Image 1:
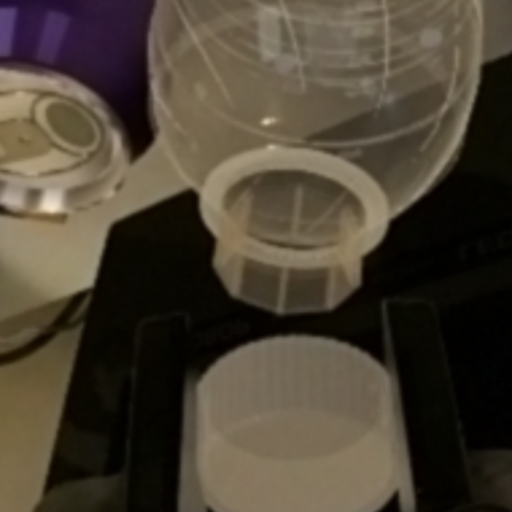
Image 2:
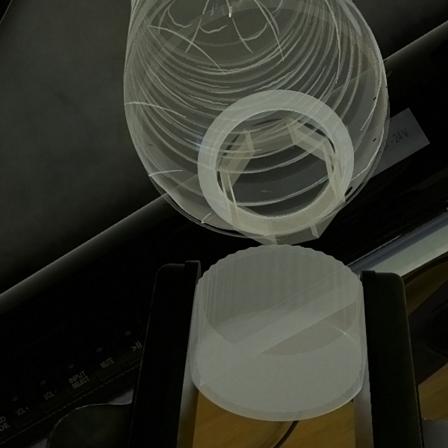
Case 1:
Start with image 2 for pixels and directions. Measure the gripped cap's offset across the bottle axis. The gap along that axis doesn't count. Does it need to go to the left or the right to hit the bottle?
right
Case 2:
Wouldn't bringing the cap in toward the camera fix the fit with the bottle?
Yes
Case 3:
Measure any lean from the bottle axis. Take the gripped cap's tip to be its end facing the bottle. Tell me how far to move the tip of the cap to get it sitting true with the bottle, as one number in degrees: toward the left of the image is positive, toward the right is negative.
11°
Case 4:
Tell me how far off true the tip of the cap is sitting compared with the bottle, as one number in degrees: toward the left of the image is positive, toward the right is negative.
-11°
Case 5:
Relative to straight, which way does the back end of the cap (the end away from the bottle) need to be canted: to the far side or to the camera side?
Camera side
